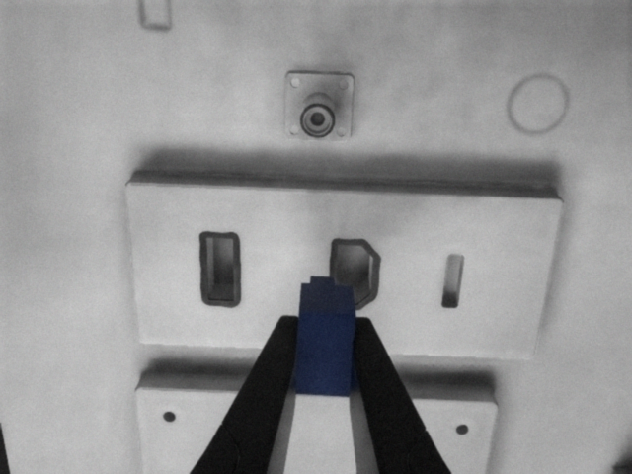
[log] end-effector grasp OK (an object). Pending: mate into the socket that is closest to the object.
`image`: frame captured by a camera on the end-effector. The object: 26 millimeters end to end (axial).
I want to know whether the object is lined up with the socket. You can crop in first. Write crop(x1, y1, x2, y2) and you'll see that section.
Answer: crop(230, 220, 450, 440)
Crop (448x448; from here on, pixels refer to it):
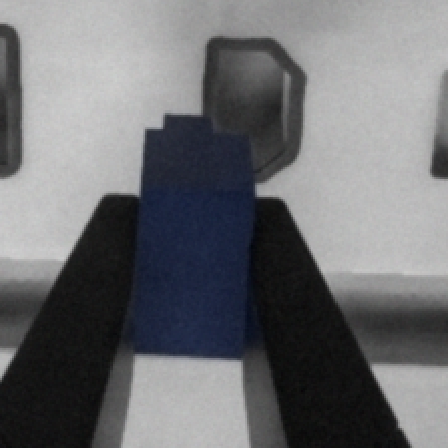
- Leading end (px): x=192, y=173
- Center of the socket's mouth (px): x=252, y=113
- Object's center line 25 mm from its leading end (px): x=192, y=268
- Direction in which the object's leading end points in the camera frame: [0.01, -0.32, 0.95]
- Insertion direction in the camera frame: [0.02, -0.39, 0.92]
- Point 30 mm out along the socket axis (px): x=260, y=228

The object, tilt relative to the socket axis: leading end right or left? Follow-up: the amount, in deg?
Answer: Left, 1°

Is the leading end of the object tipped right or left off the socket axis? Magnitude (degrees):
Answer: Left, 1°

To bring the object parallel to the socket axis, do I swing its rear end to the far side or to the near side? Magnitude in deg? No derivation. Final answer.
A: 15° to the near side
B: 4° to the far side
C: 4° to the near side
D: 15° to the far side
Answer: B

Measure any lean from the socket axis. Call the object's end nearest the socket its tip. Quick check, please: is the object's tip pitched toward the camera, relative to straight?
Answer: No

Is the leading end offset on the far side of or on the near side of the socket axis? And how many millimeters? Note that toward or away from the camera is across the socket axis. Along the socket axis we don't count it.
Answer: Far side, 1.9 mm

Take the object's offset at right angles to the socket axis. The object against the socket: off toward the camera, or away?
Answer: away

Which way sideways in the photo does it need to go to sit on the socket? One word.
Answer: right

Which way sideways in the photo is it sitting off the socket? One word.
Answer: left

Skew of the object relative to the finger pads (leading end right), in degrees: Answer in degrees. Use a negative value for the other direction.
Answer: 0
